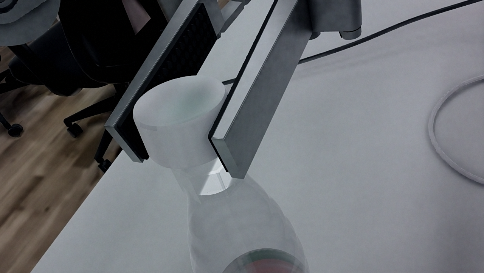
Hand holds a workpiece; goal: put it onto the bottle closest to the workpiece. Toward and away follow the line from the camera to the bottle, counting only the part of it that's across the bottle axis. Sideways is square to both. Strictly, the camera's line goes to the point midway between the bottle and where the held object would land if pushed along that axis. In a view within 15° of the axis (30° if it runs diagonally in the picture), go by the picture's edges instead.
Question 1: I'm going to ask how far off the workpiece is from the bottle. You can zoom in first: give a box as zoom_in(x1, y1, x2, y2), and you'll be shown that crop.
zoom_in(120, 70, 280, 230)
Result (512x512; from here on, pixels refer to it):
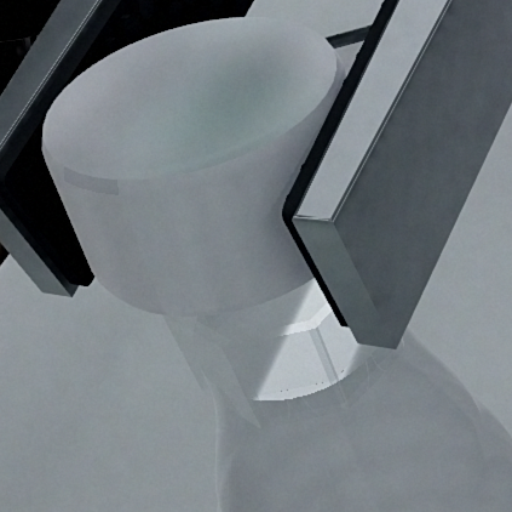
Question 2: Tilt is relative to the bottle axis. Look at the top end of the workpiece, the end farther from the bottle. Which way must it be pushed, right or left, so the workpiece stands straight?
Left
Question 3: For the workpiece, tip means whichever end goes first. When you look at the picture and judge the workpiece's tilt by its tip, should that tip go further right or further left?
The tip should go further right.
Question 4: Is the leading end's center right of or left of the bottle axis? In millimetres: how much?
left, 2 mm
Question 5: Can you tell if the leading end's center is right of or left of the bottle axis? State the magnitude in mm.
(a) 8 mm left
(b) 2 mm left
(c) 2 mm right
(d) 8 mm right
b
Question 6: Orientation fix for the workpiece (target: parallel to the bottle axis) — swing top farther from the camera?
no
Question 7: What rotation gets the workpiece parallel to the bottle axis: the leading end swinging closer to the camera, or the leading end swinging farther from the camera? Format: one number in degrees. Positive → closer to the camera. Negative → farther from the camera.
-6
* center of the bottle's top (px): (268, 255)
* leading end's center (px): (234, 227)
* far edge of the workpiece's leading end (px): (204, 159)
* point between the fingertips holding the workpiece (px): (177, 247)
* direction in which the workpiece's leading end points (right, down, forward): [0.19, 0.79, 0.58]
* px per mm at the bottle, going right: 8.4
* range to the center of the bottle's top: 14.7 cm
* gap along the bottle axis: 6 mm
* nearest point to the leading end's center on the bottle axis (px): (252, 217)
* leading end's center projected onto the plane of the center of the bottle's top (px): (251, 264)
